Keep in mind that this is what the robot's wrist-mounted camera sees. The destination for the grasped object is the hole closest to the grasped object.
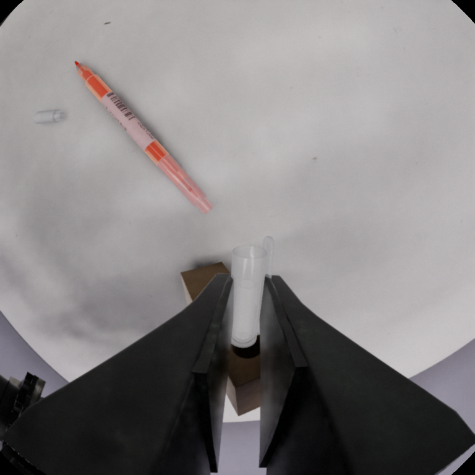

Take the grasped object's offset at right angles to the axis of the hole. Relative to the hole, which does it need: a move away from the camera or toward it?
away
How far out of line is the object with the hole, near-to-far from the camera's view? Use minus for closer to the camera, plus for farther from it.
-2.0 mm
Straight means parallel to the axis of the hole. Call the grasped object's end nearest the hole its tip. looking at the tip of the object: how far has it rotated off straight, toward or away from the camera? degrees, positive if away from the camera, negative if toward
-8.4°
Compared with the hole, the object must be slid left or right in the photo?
Right
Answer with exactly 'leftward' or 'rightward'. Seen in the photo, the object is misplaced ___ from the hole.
leftward
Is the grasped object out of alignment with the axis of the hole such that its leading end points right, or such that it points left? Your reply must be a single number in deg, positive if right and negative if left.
-4.6
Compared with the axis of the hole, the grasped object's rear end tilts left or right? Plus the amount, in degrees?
4.6 degrees right
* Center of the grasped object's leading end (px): [246, 337]
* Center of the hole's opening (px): [251, 343]
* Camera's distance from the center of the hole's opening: 10.4 cm
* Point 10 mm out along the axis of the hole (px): [251, 329]
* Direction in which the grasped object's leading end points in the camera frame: [-0.05, 0.95, 0.31]
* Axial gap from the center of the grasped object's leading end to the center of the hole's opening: 7.6 mm
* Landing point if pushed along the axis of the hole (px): [246, 347]
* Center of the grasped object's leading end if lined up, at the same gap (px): [251, 333]
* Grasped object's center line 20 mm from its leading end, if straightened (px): [245, 303]
